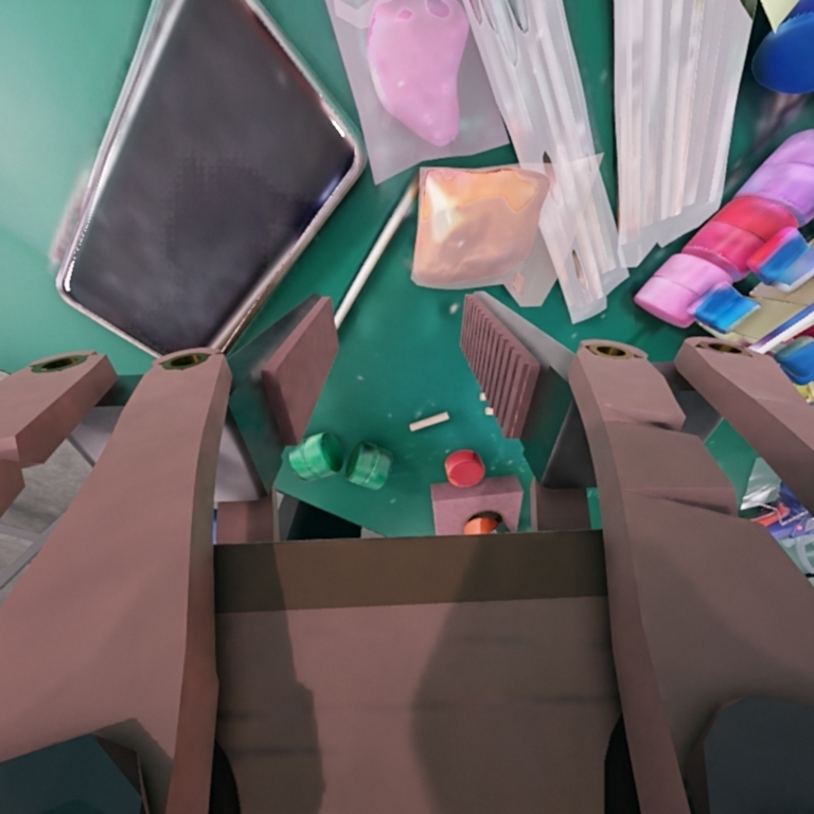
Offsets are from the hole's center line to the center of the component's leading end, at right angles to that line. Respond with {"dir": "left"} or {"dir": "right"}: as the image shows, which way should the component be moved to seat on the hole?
{"dir": "right"}
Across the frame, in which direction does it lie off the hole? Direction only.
left
